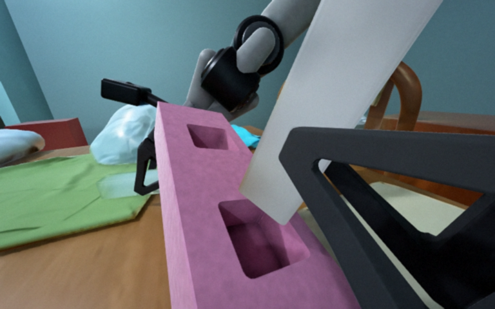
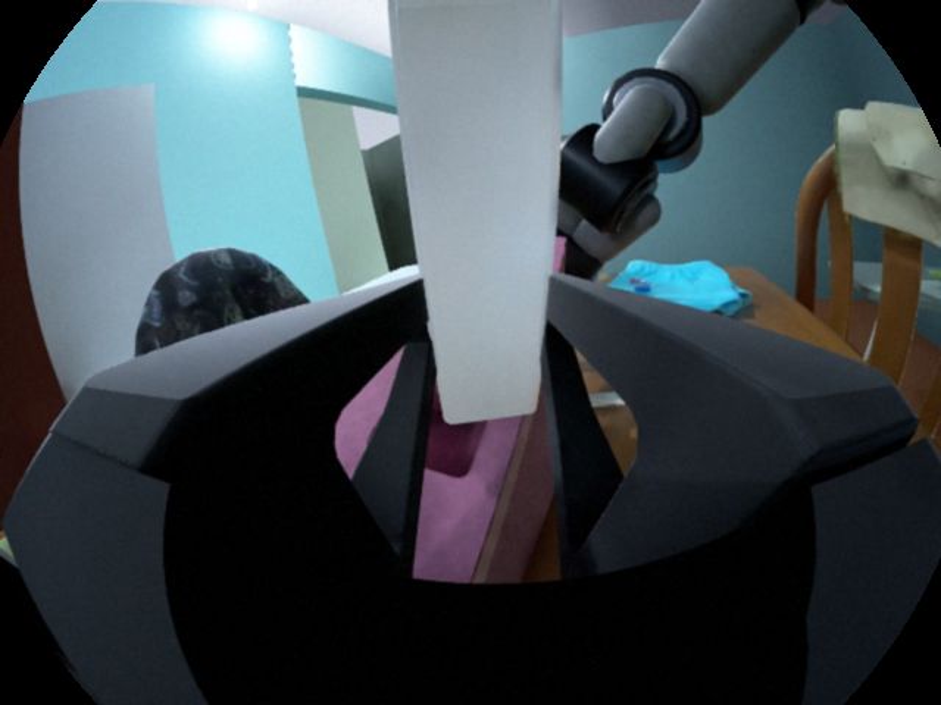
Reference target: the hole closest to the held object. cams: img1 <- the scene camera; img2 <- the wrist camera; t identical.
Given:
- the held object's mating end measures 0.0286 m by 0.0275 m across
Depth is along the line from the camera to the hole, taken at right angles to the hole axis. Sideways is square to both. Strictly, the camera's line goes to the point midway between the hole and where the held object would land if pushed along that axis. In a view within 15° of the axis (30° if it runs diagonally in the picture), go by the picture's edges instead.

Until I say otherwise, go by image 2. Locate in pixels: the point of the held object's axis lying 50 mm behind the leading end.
[477, 234]
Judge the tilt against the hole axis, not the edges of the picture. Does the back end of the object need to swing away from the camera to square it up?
No
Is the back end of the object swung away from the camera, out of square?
Yes
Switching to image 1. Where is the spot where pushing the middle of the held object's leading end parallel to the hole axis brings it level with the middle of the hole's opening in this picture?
[268, 201]
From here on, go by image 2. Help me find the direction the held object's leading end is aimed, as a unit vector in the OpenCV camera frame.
[0.05, 0.74, 0.67]
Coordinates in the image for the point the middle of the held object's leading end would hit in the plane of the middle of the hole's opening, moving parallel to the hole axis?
[484, 392]
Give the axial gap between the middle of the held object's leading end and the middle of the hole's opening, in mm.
4 mm
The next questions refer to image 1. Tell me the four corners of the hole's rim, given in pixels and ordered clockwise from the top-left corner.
[216, 202], [271, 195], [312, 255], [247, 284]
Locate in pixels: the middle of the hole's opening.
[262, 228]
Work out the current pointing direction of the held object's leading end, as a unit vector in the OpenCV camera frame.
[-0.34, 0.83, 0.44]
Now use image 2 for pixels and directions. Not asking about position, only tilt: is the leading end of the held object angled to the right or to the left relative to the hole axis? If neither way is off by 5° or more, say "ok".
ok
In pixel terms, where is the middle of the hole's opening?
[432, 417]
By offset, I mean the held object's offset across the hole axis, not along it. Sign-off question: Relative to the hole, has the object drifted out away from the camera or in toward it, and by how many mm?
Out away from the camera, 7 mm
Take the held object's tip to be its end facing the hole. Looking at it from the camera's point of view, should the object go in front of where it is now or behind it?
front
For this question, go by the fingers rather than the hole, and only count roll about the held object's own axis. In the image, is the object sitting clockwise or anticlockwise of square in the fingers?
anticlockwise
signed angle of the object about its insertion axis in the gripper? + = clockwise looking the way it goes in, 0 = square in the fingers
-11°
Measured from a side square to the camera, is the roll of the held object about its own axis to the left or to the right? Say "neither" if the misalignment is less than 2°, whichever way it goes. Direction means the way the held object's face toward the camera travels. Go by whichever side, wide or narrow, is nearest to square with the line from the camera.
Right
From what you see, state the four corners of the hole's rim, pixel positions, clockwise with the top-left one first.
[407, 369], [499, 387], [466, 480], [361, 448]
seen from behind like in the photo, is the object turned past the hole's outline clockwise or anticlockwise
anticlockwise
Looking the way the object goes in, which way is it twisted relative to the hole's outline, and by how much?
Counterclockwise, 27°
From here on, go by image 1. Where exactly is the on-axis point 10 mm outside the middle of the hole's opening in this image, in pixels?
[272, 213]
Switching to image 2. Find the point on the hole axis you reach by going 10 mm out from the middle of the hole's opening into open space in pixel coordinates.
[427, 397]
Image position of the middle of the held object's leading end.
[483, 385]
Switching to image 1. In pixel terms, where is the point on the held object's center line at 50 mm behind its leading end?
[321, 105]
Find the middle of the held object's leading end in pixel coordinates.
[271, 196]
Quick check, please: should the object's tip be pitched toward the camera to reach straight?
No
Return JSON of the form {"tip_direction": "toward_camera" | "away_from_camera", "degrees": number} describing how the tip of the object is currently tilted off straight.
{"tip_direction": "toward_camera", "degrees": 2}
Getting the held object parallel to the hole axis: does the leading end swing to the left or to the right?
Left
